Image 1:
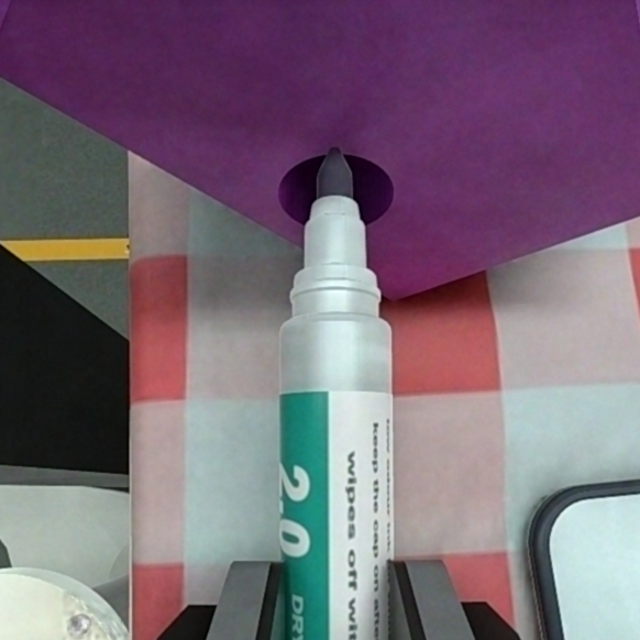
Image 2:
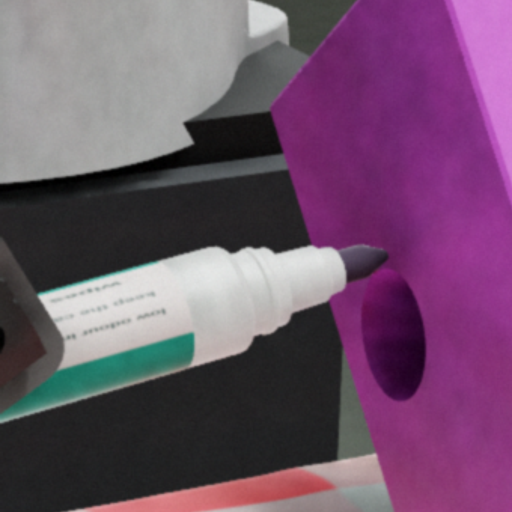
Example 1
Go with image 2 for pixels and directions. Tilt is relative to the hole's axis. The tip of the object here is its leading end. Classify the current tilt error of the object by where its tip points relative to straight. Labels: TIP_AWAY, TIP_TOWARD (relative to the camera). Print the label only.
TIP_TOWARD
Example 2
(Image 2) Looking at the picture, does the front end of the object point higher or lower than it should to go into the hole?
higher
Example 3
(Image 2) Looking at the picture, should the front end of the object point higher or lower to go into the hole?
lower
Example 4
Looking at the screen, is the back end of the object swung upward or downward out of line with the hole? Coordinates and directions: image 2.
downward
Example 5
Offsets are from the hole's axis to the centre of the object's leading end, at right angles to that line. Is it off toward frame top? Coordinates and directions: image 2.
Yes
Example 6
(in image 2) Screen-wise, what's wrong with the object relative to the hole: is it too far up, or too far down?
It's too far up on the screen.
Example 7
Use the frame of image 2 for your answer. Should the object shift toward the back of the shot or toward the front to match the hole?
Toward the back
